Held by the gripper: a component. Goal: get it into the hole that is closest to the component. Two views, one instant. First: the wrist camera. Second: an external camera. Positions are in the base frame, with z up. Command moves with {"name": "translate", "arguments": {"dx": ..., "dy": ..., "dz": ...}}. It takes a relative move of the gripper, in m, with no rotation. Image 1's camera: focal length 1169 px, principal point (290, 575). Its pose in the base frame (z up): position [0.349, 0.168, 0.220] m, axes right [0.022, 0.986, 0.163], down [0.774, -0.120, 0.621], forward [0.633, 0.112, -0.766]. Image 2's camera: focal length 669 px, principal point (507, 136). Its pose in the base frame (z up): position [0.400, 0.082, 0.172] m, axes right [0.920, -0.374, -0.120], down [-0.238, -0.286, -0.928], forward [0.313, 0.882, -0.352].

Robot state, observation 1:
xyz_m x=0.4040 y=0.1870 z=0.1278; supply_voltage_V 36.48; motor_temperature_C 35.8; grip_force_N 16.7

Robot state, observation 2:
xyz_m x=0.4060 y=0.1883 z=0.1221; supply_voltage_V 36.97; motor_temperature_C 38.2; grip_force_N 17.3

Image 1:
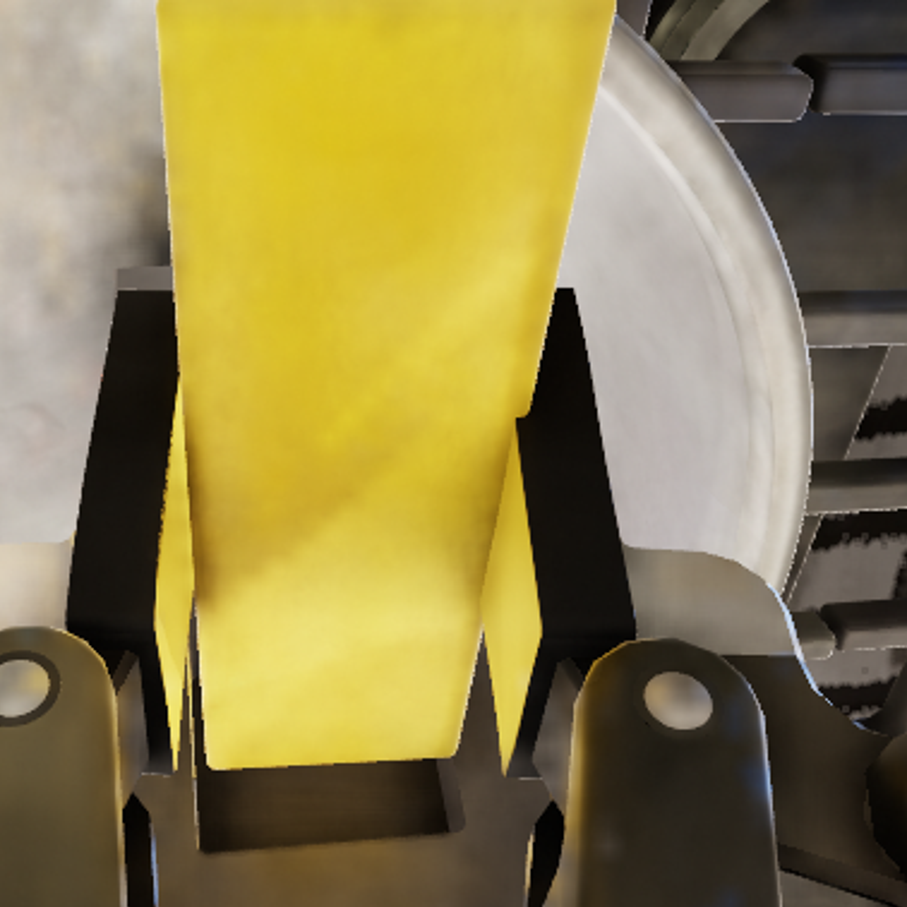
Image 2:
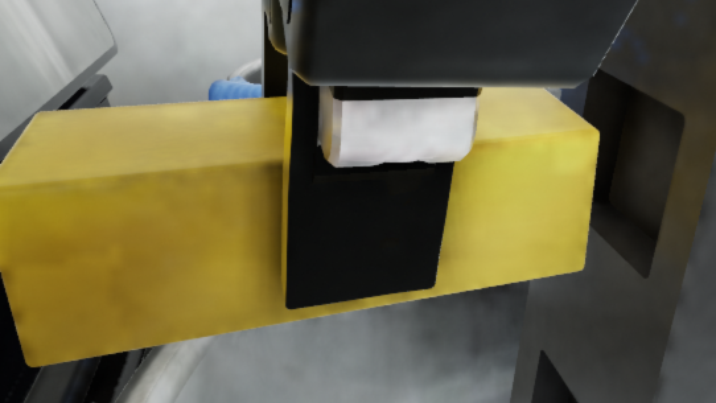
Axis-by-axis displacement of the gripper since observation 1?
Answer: x=0.0020 y=0.0013 z=-0.0057

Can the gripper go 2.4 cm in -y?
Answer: {"name": "translate", "arguments": {"dx": 0.0000, "dy": -0.0240, "dz": 0.0000}}

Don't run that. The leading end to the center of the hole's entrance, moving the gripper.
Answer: {"name": "translate", "arguments": {"dx": 0.0124, "dy": 0.0000, "dz": -0.0026}}

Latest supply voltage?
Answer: 36.97 V
